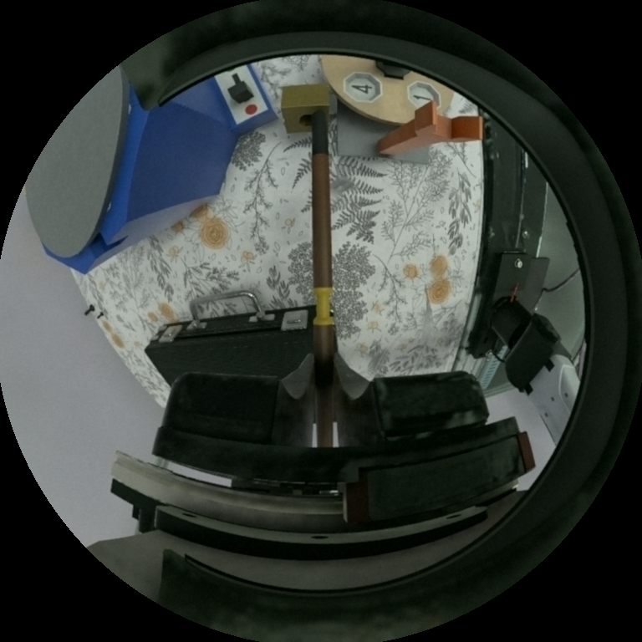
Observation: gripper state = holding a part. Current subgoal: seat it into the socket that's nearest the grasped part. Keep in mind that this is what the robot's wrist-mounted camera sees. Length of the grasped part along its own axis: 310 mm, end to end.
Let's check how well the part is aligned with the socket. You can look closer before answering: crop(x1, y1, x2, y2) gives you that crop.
crop(270, 70, 370, 170)
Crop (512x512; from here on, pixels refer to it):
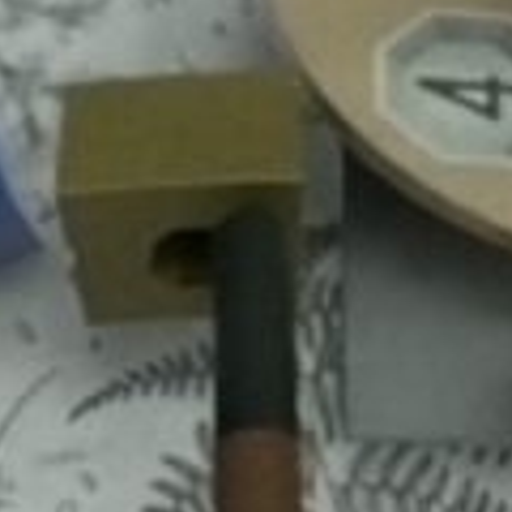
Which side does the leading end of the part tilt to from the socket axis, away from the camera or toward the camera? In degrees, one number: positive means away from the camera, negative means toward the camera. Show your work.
If it were straight, the part would be seen about 43° from end-on
It's seen about 43° from end-on
Its tail end leans 43 - 43 = 0°
Final answer: 0
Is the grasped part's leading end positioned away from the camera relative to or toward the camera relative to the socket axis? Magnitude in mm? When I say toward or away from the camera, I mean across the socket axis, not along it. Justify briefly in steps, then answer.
Leading end at (252, 223), socket at (196, 258)
Gap along the axis ≈ 2.3 mm
Pushed straight in, it lands at (251, 214)
Its miss has a component of 43.0 px toward the camera
Scale that way ≈ 3.97 px/mm
Offset = 43.0 / 3.97 = 10.8 mm
Final answer: Toward, 10.8 mm
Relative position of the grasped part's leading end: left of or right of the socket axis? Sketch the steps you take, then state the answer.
Leading end at (252, 223), socket at (196, 258)
Gap along the axis ≈ 2.3 mm
Pushed straight in, it lands at (251, 214)
Its miss has a component of 55.8 px right
Scale that way ≈ 6.29 px/mm
Offset = 55.8 / 6.29 = 8.9 mm
Final answer: Right
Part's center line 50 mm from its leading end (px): (257, 453)
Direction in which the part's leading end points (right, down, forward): [-0.02, -1.00, -0.10]
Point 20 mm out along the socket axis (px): (196, 339)
